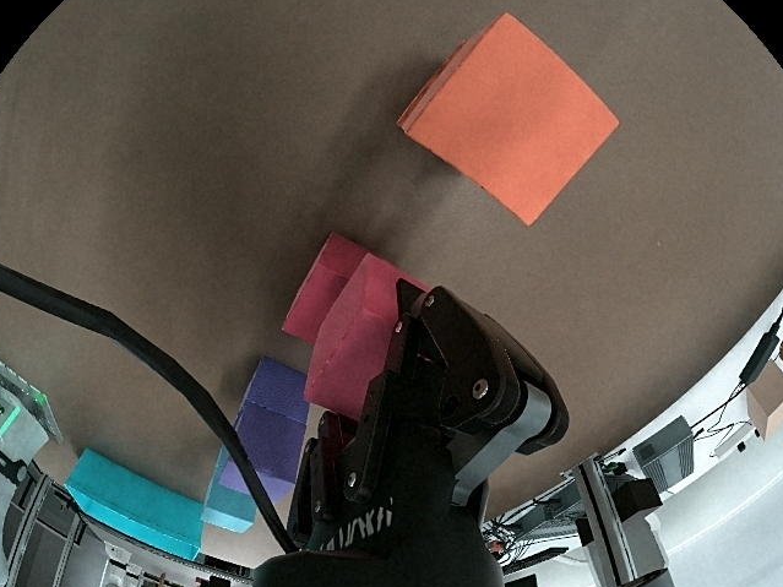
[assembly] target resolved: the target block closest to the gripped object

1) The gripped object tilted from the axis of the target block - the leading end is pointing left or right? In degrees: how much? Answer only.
Right, 0.7 degrees
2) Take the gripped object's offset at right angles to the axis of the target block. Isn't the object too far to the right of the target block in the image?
Yes
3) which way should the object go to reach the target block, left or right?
left
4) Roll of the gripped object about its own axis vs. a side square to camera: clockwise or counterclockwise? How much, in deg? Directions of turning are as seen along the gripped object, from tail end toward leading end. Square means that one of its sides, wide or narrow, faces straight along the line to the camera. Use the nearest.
Clockwise, 30.8 degrees
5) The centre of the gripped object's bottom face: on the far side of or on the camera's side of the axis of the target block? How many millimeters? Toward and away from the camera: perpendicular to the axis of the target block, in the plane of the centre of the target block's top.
Camera's side, 18.0 mm
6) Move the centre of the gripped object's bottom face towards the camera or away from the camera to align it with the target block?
Away
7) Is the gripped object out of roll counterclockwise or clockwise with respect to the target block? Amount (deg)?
Counterclockwise, 0.8 degrees
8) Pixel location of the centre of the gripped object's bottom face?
(384, 314)
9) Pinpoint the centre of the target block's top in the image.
(338, 318)
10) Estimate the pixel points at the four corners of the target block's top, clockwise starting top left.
(317, 262), (401, 307), (356, 365), (280, 330)
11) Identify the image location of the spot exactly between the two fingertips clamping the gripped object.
(382, 328)
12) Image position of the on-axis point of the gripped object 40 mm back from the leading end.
(383, 359)
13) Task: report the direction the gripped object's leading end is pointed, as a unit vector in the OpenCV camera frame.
[-0.01, -0.64, 0.77]
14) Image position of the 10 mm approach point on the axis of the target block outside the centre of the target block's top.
(336, 327)
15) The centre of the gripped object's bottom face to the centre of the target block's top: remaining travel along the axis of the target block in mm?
15.9 mm
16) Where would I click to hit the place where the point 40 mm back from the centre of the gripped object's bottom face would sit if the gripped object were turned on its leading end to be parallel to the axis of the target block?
(384, 359)
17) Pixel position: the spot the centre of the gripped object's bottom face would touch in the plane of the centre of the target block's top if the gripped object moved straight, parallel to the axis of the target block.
(384, 300)
